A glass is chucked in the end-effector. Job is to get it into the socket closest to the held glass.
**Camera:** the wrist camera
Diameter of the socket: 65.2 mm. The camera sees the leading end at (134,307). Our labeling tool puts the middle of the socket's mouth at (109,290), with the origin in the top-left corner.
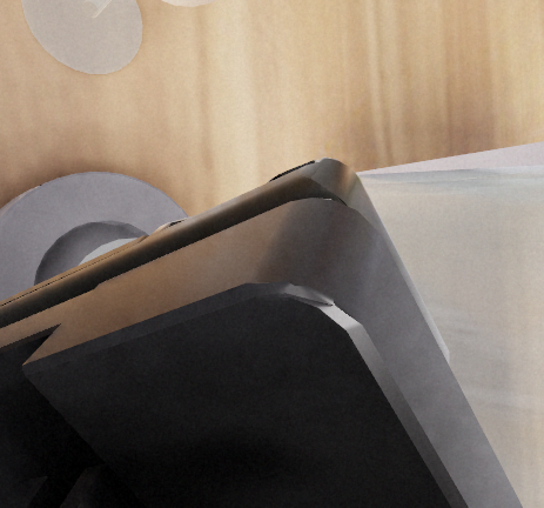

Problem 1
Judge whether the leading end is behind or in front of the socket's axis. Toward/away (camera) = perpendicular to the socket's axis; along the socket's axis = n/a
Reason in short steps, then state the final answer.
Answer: Leading end at (134,307), socket at (109,290)
Gap along the axis ≈ 24.4 mm
Pushed straight in, it lands at (114,302)
Its miss has a component of 7.6 px away from the viewer
Scale that way ≈ 2.1 px/mm
Offset = 7.6 / 2.1 = 3.6 mm
=> behind
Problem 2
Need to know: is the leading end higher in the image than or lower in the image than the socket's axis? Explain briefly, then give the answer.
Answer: Leading end at (134,307), socket at (109,290)
Gap along the axis ≈ 24.4 mm
Pushed straight in, it lands at (114,302)
Its miss has a component of 11.3 px toward the bottom of the picture
Scale that way ≈ 2.16 px/mm
Offset = 11.3 / 2.16 = 5.2 mm
=> lower
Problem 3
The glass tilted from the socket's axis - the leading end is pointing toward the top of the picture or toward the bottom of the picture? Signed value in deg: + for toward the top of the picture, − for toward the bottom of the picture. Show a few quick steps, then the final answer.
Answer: Leading end at (134,307)
50 mm back along its center line: (187,315)
If it were straight, that would be at (188,318)
The difference has a component of 3.0 px toward the top of the picture
At about 2.82 px/mm, that's 3.0 / 2.82 = 1.1 mm
Its tail end leans asin(1.1 / 50) = 1° that way, so its leading end points toward the bottom of the picture
=> -1
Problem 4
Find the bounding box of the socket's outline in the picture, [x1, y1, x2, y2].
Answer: [32, 220, 173, 361]
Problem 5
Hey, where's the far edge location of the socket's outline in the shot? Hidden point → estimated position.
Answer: (172,302)
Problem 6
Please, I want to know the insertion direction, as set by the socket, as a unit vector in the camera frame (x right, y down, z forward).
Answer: [-0.62, 0.00, 0.79]
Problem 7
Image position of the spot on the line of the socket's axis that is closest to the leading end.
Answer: (129,293)
